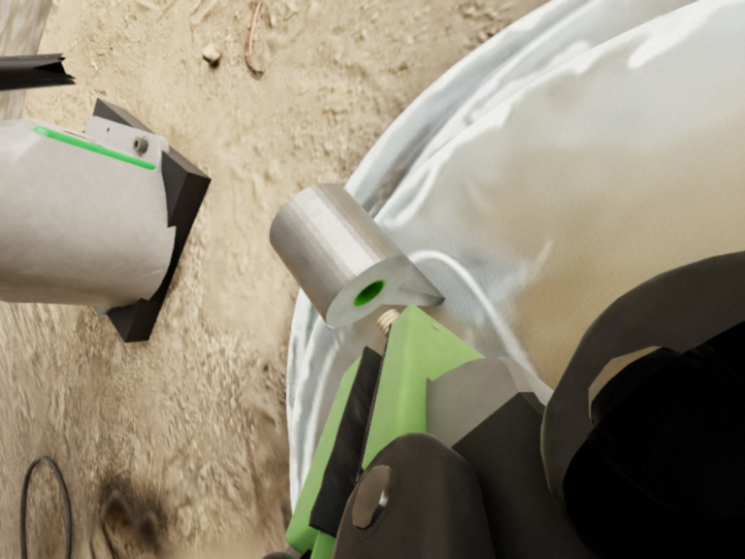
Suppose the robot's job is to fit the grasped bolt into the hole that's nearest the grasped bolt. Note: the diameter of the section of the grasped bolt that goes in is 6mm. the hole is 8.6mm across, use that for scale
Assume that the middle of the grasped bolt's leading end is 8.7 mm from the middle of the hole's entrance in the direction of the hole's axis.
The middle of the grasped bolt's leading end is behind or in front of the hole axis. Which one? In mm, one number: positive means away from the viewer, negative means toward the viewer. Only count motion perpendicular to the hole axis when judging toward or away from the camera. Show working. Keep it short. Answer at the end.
Leading end at (386, 316), hole at (369, 293)
Gap along the axis ≈ 8.7 mm
Pushed straight in, it lands at (364, 289)
Its miss has a component of 6.5 px toward the viewer
Scale that way ≈ 1.51 px/mm
Offset = 6.5 / 1.51 = 4.3 mm
Final answer: -4.3
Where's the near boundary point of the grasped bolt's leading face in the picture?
(383, 312)
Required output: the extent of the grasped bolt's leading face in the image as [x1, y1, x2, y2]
[375, 307, 396, 325]
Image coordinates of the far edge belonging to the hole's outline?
(373, 297)
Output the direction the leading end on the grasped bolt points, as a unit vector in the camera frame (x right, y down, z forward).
[-0.57, -0.70, 0.43]
